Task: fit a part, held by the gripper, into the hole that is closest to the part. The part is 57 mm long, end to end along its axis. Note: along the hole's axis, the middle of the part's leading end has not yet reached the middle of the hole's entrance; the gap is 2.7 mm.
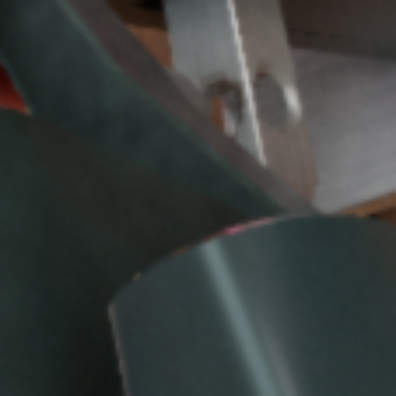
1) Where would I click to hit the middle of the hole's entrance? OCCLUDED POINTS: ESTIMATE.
(215, 110)
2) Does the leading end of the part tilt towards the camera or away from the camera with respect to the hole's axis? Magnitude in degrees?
Unclear from this view: somewhere between 12 deg towards and 17 deg away. I'd look again from closer, or from another side.
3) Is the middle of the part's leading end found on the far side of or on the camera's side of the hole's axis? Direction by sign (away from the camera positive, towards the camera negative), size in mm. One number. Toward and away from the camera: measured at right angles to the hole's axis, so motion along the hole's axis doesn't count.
-0.7
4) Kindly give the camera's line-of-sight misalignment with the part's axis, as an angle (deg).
45 deg
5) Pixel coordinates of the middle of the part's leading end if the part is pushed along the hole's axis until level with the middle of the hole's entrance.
(220, 112)
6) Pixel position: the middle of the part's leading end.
(206, 111)
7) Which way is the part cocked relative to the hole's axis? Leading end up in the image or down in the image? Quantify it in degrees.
Unclear from this view: probably between 6 deg up and 23 deg down. I'd look again from closer, or from another side.
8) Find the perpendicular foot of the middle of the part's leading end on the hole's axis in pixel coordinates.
(201, 109)
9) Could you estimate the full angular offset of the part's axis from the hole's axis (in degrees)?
14 deg
